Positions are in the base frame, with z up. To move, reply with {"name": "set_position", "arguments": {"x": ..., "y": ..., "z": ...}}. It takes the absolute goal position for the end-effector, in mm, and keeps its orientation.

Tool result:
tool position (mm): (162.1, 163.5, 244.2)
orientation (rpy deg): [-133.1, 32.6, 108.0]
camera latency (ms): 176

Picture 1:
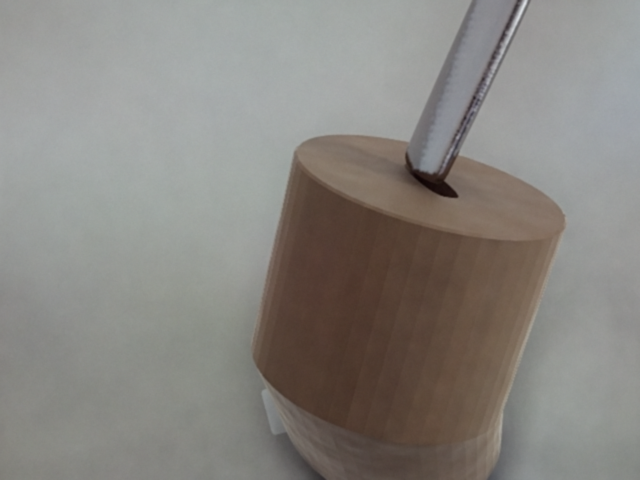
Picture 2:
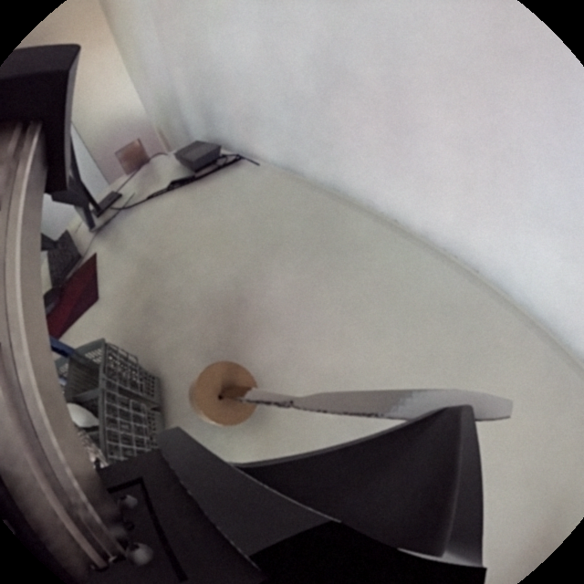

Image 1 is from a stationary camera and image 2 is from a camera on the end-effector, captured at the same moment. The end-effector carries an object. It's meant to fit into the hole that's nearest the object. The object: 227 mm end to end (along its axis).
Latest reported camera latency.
176 ms
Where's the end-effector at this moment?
(162.1, 163.5, 244.2)
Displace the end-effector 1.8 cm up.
{"name": "set_position", "arguments": {"x": 162.1, "y": 163.5, "z": 262.2}}
